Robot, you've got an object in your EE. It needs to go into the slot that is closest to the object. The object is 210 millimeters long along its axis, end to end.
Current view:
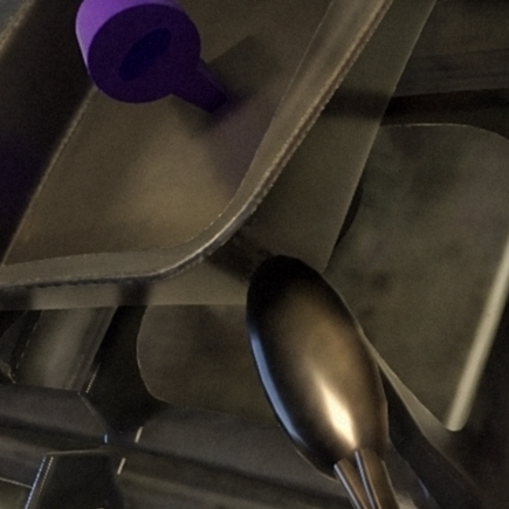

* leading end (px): (263,262)
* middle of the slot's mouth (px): (144,54)
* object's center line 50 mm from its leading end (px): (350,440)
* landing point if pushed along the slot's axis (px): (153,50)
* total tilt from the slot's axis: 0°
